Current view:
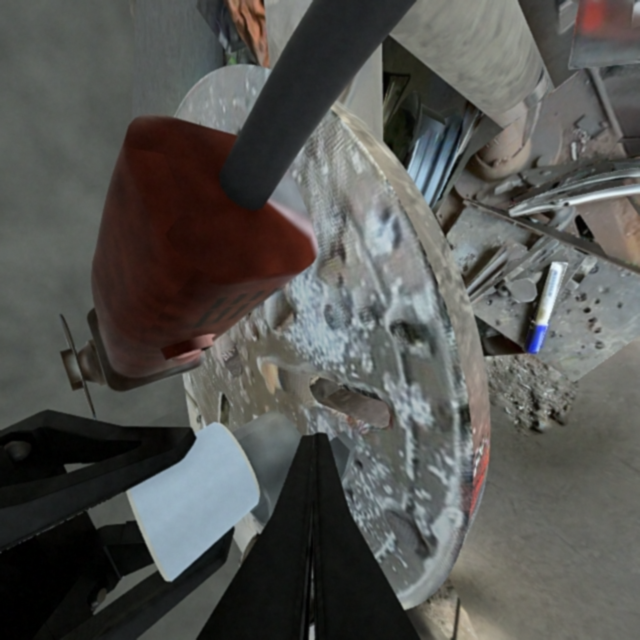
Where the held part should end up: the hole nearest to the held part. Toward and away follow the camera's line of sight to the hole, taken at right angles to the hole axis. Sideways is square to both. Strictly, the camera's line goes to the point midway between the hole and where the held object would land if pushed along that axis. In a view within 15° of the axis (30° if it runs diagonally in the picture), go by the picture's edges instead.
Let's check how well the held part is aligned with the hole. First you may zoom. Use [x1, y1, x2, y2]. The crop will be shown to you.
[100, 350, 360, 610]
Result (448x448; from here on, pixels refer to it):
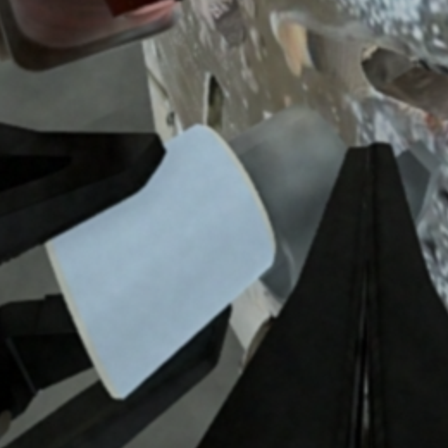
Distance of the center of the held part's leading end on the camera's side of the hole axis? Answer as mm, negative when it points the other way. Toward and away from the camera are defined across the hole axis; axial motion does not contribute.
10
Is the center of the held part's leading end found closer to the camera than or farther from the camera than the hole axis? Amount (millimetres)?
10 mm closer
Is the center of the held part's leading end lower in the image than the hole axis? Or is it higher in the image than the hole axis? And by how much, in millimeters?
9 mm higher
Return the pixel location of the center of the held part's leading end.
(236, 189)
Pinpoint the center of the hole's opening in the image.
(250, 225)
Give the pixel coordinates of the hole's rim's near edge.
(269, 215)
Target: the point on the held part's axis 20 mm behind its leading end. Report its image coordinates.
(145, 255)
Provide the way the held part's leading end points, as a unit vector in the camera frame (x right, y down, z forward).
[0.70, -0.32, 0.64]
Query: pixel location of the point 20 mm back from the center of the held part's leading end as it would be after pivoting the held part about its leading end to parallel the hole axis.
(143, 249)
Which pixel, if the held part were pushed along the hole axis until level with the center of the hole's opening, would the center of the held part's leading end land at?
(242, 184)
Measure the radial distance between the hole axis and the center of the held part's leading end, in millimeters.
13
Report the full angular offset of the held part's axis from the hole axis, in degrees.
3
